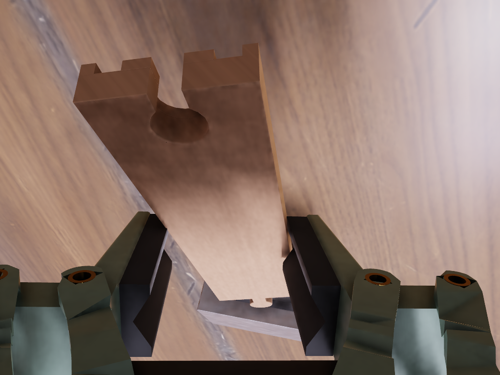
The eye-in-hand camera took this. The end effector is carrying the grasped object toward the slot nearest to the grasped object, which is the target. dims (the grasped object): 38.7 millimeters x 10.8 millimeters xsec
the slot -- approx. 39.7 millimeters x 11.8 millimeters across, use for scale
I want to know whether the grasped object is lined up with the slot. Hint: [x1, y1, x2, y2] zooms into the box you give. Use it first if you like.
[150, 190, 330, 370]
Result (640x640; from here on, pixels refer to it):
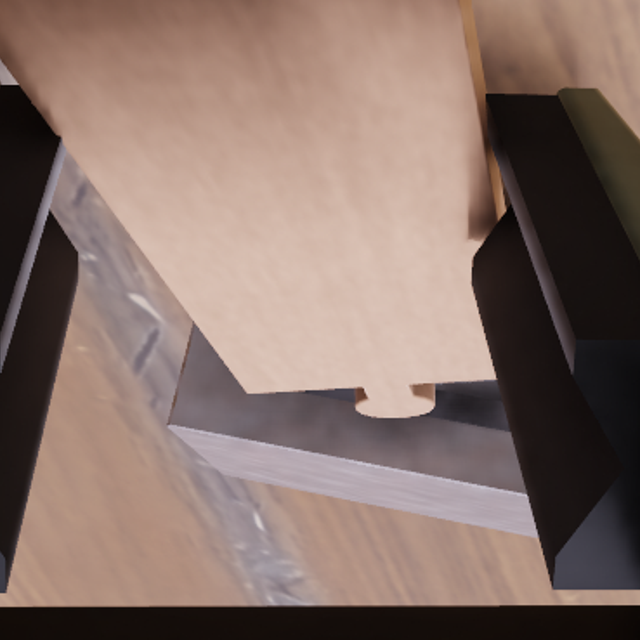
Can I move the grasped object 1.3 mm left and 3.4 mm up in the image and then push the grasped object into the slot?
No. Tilt the grasped object's tail end 3 deg down in the image, pivoting on its leading end. Turn it 13 deg clockwise, as seen from its tail end. Then make that move, and push it straight in.
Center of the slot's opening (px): (394, 370)
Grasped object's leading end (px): (398, 382)
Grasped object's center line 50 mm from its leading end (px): (349, 266)
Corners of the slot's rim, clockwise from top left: (278, 310), (529, 355), (516, 433), (260, 385)
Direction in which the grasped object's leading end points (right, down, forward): [0.14, 0.49, 0.86]
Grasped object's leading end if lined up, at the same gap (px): (389, 359)
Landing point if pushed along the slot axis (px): (403, 392)
